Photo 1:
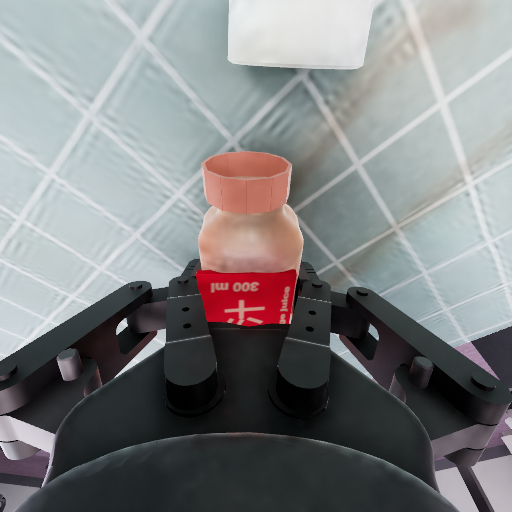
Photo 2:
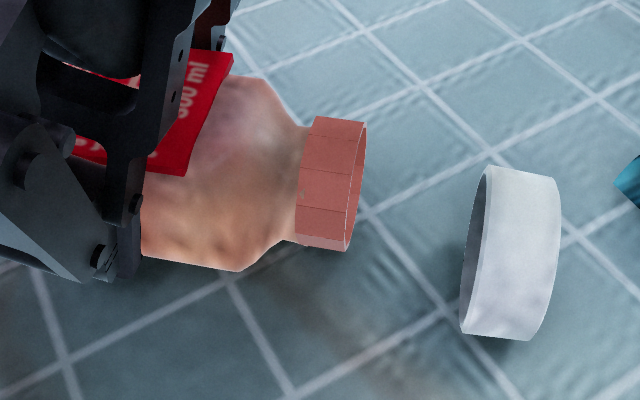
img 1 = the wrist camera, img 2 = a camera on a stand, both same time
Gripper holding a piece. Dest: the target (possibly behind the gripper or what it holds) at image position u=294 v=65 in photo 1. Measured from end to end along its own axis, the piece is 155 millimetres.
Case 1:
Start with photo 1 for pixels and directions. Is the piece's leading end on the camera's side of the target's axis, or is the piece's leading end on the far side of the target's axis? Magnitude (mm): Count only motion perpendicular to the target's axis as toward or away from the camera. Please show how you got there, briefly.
Photo 1: leading end at (246, 163), target at (294, 65)
Photo 2: leading end at (356, 186), target at (472, 248)
Let g be the gap along the axis, d the offset away from photo 1's camera, and s the offset to the right in photo 1
s ≈ -15.0 mm
In photo 1 it looks 32.0 mm out along the axis: 1.0 g - 0.02 d = 32.0
In photo 2 it looks -11.6 mm across the axis (down is positive): 0.61 d + 0.79 s = -11.6
Solving: g = 32.0 mm, d = 0.4 mm
Answer: far side, 0.4 mm

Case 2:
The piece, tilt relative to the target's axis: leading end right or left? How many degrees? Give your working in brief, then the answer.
Leading end at (246, 163)
50 mm back along its center line: (246, 261)
If it were straight, that would be at (246, 260)
The difference has a component of 0.4 px right
At about 1.92 px/mm, that's 0.4 / 1.92 = 0.2 mm
Its back end leans asin(0.2 / 50) = 0° that way
Answer: 0 degrees

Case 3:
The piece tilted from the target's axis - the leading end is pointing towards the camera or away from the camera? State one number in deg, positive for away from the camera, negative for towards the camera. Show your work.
Leading end at (246, 163)
50 mm back along its center line: (246, 261)
If it were straight, that would be at (246, 260)
The difference has a component of 0.6 px towards the camera
At about 1.22 px/mm, that's 0.6 / 1.22 = 0.5 mm
Its back end leans asin(0.5 / 50) = 1° that way, so its leading end points away from the camera
Answer: 1

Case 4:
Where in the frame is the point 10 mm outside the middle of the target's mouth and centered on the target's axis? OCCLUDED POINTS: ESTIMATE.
(290, 101)

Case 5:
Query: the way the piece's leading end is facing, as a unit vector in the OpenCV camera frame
[0.02, -0.79, -0.61]

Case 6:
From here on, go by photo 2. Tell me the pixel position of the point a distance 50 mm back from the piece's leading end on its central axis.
(185, 160)

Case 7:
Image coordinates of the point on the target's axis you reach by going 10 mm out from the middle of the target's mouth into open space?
(432, 241)

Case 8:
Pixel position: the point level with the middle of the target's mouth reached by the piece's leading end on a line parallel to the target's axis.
(475, 204)

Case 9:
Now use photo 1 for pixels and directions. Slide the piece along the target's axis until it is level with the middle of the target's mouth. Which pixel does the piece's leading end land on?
(247, 63)
